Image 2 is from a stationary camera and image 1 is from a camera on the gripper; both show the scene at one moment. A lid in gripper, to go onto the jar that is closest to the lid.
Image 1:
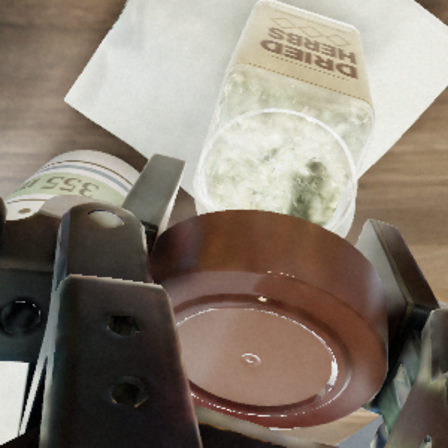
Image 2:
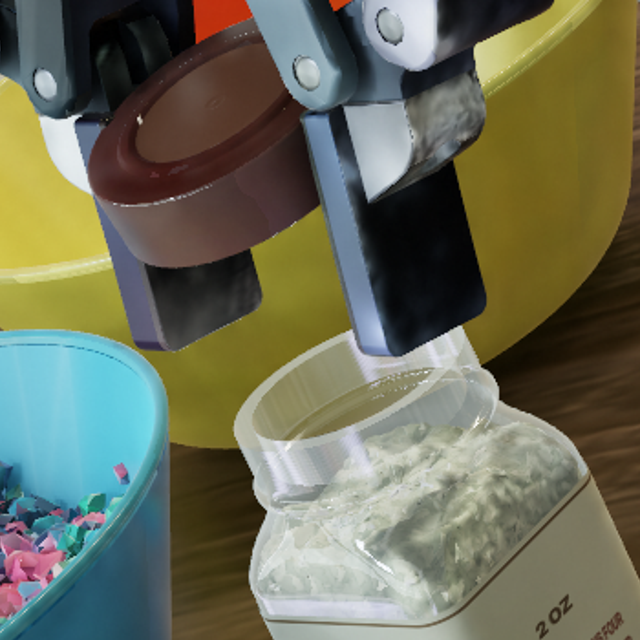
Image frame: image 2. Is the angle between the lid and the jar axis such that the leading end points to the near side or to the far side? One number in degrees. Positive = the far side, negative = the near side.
7.1
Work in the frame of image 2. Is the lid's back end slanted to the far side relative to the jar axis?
No
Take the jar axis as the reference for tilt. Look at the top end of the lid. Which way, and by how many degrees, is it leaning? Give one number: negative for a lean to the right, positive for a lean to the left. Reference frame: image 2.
+7.1°
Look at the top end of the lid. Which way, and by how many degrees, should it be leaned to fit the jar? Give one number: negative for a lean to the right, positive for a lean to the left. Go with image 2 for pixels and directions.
-7.1°
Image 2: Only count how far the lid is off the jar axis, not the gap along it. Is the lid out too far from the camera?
Yes
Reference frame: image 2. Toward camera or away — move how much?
2.1 mm toward the camera.
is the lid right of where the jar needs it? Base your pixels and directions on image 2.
yes
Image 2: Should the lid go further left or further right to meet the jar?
left
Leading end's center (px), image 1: (259, 300)
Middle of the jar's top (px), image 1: (273, 204)
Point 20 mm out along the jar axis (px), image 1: (266, 257)
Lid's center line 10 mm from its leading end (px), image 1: (252, 347)
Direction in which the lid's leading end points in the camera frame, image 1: [0.14, -0.60, 0.79]
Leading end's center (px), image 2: (257, 167)
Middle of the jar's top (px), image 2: (348, 381)
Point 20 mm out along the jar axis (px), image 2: (294, 268)
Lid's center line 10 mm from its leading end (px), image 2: (223, 115)
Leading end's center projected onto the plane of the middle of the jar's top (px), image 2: (356, 372)
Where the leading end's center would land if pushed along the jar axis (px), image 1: (274, 195)
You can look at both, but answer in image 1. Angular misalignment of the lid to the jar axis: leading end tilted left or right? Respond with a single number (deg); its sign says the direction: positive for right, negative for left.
0.9
